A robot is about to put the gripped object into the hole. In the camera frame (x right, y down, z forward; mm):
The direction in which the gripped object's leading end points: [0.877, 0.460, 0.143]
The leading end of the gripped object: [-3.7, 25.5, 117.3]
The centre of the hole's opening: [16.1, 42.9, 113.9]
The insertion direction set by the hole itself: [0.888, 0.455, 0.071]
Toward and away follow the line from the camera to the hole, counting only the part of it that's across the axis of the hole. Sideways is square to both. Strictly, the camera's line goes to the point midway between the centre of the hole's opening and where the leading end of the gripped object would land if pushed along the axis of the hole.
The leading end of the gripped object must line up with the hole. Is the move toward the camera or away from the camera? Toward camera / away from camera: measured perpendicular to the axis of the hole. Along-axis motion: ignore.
toward
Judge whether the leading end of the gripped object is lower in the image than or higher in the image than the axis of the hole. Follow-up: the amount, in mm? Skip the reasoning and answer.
7.5 mm higher
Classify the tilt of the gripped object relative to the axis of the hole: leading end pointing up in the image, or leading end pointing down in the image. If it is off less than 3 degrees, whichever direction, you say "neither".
neither
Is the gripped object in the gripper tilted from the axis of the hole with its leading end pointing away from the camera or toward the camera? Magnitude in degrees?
4 degrees away
